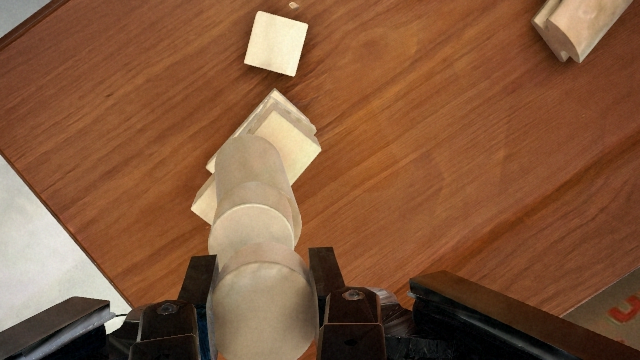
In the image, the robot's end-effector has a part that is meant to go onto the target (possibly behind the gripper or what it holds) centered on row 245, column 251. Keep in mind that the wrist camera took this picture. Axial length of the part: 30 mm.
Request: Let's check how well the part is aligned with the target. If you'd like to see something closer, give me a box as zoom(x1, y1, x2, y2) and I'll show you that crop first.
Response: zoom(130, 120, 370, 360)
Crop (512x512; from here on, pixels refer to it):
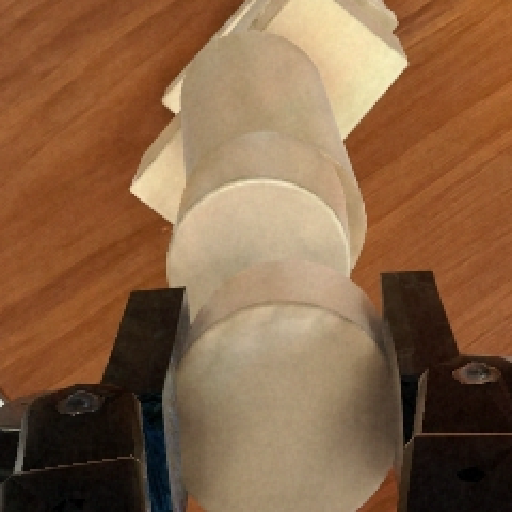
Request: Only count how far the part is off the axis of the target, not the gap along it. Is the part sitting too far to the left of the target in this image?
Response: No
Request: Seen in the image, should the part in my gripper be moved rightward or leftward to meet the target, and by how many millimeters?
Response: Leftward, 5.0 mm
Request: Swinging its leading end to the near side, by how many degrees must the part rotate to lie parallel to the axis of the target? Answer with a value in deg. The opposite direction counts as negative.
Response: 9.8
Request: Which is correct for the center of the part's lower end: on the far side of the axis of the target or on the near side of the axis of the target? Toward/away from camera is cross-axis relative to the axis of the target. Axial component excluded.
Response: far side
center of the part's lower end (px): (288, 359)
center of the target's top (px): (258, 266)
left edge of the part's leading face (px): (185, 356)
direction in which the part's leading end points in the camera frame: [-0.08, -0.07, 0.99]
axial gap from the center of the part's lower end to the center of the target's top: 21.5 mm
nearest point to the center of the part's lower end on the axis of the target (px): (254, 318)
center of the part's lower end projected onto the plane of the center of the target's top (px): (289, 304)
